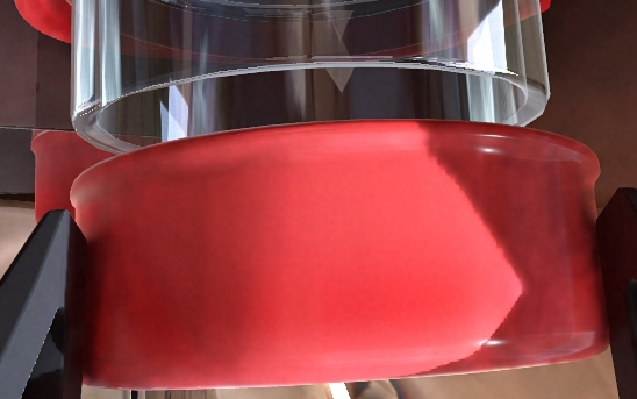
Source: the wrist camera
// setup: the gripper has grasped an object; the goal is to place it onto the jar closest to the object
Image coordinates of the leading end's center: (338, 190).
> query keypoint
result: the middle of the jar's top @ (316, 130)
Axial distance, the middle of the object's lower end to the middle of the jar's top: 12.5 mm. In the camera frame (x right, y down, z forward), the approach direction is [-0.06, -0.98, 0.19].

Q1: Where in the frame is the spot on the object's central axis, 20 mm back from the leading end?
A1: (343, 282)
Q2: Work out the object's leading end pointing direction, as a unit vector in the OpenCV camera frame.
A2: [-0.06, -0.96, 0.26]
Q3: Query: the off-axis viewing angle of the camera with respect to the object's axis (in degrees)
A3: 79°
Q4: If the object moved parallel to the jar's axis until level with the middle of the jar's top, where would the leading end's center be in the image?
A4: (335, 134)
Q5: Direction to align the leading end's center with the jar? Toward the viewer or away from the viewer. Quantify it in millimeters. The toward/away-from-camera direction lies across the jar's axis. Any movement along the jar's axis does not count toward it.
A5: Toward, 5.0 mm
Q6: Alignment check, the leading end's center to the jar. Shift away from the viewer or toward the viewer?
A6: Toward
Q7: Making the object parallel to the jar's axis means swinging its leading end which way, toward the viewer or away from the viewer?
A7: Toward
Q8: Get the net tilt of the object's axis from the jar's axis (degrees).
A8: 4°
